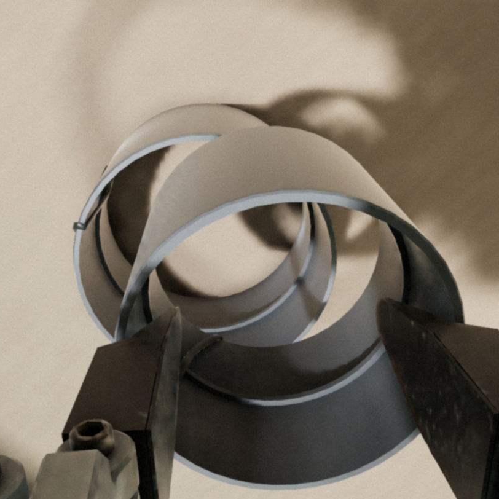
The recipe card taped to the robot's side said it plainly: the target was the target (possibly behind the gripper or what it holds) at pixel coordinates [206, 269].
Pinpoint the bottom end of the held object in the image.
(264, 250)
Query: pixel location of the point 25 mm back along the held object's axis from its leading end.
(272, 287)
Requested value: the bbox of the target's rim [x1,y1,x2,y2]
[80, 140, 331, 374]
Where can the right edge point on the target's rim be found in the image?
(331, 253)
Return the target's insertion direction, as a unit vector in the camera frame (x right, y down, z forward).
[-0.04, -0.47, 0.88]
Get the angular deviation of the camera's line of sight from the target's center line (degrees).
23
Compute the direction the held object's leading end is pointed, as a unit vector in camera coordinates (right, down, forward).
[-0.02, -0.47, 0.88]
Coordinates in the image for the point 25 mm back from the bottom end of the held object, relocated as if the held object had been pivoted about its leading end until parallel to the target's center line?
(274, 286)
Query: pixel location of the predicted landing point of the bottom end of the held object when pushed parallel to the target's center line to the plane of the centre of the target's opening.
(257, 223)
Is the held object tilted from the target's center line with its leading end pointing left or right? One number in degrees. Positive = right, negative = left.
1
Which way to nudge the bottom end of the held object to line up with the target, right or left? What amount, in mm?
19 mm left
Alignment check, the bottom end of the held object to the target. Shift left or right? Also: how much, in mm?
19 mm left
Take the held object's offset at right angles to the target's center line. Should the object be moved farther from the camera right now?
Yes
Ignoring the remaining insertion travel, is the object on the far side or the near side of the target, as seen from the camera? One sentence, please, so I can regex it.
It is on the near side.
